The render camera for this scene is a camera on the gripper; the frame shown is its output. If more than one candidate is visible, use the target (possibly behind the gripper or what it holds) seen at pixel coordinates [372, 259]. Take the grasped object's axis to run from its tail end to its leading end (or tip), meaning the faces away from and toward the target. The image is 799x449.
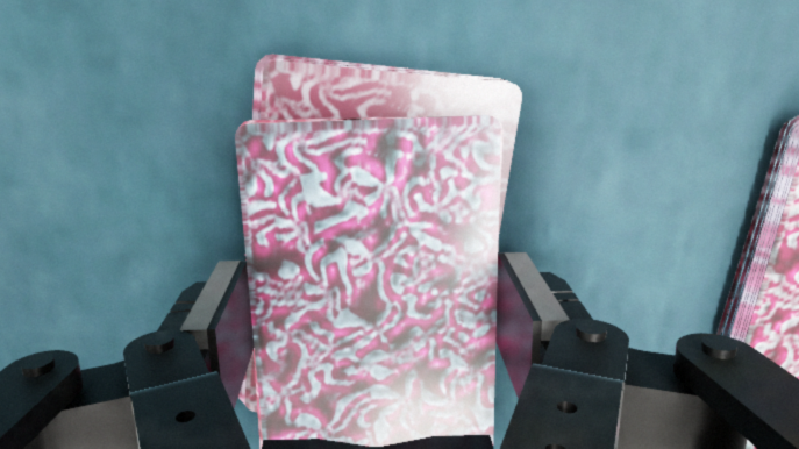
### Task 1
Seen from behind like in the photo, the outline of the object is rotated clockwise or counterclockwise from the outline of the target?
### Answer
counterclockwise

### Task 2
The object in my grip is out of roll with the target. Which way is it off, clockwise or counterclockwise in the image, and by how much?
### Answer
Counterclockwise, by 6.6°.

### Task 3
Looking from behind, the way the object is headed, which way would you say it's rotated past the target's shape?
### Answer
Counterclockwise.

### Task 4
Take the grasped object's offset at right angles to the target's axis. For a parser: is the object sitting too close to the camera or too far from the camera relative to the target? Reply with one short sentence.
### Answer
It is too far from the camera.
